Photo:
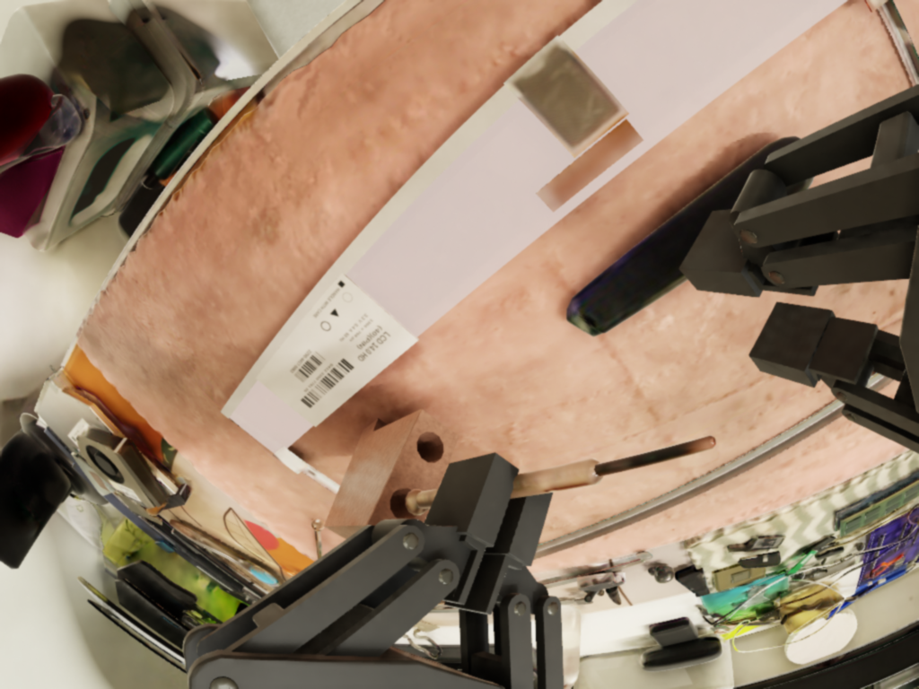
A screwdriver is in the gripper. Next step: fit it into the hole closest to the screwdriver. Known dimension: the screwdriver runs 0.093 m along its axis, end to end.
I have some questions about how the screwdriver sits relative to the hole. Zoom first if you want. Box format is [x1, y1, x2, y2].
[340, 440, 440, 540]
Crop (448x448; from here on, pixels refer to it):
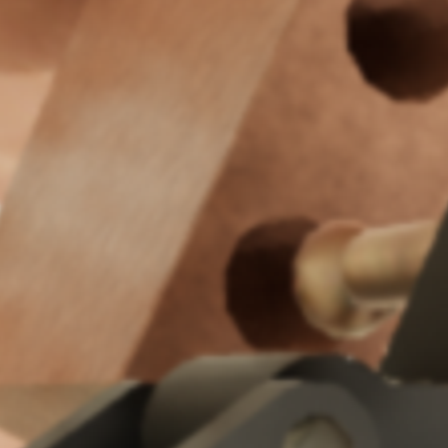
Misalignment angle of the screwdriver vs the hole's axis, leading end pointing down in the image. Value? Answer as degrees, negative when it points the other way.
-1
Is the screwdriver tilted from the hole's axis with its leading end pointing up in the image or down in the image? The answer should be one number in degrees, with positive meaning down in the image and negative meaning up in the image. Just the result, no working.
-1
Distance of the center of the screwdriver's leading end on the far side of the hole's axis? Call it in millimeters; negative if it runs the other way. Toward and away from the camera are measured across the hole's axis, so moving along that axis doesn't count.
-3.1
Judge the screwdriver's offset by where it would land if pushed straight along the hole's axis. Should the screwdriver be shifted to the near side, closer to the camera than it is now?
No
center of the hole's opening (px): (292, 289)
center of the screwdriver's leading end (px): (338, 279)
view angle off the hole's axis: 29°
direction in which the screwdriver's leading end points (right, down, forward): [-0.58, 0.35, 0.73]
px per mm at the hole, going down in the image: 13.2
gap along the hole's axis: 12.1 mm
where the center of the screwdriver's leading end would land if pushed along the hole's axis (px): (255, 291)
